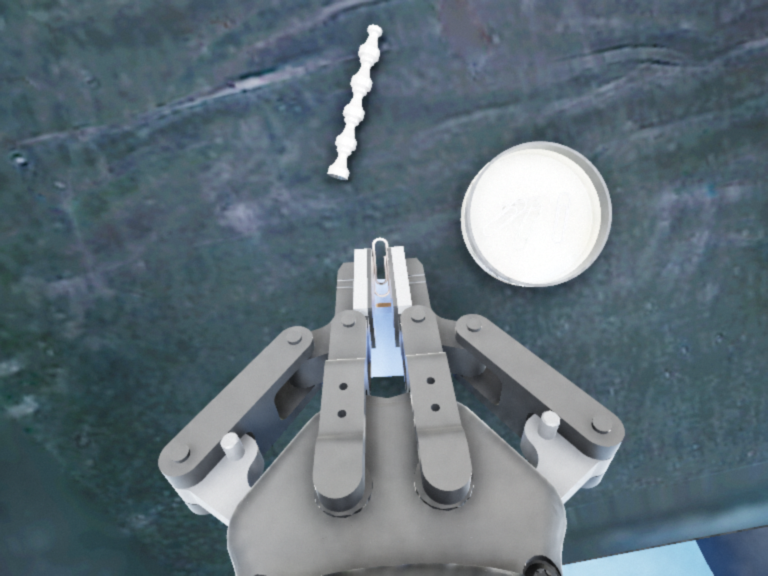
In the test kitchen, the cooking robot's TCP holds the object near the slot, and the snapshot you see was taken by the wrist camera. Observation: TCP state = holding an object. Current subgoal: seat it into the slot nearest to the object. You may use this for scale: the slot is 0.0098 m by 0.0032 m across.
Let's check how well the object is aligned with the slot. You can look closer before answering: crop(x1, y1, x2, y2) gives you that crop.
crop(320, 230, 420, 330)
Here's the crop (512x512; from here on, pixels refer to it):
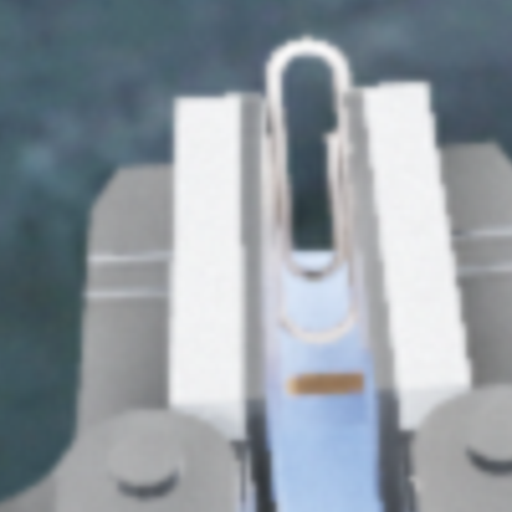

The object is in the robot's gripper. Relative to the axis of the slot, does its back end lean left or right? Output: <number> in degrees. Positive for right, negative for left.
-1

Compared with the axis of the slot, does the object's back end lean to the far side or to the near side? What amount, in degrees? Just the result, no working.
far side, 1°

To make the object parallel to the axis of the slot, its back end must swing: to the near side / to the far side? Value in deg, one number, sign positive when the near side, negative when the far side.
1

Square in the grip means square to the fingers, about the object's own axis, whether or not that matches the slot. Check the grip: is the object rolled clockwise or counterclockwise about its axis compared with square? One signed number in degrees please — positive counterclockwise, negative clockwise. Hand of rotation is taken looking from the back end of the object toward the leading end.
0

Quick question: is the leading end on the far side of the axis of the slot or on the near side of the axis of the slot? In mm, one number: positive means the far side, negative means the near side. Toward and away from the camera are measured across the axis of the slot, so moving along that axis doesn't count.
-2

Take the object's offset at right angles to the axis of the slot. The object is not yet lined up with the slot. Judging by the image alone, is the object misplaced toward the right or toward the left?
Toward the left
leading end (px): (320, 343)
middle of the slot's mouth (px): (344, 382)
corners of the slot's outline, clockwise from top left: (288, 375), (399, 369), (402, 389), (289, 395)
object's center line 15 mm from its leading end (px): (309, 188)
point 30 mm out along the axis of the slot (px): (330, 72)
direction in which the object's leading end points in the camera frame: [0.06, 0.87, 0.50]
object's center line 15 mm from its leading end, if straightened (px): (312, 189)
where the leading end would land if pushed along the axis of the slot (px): (323, 395)
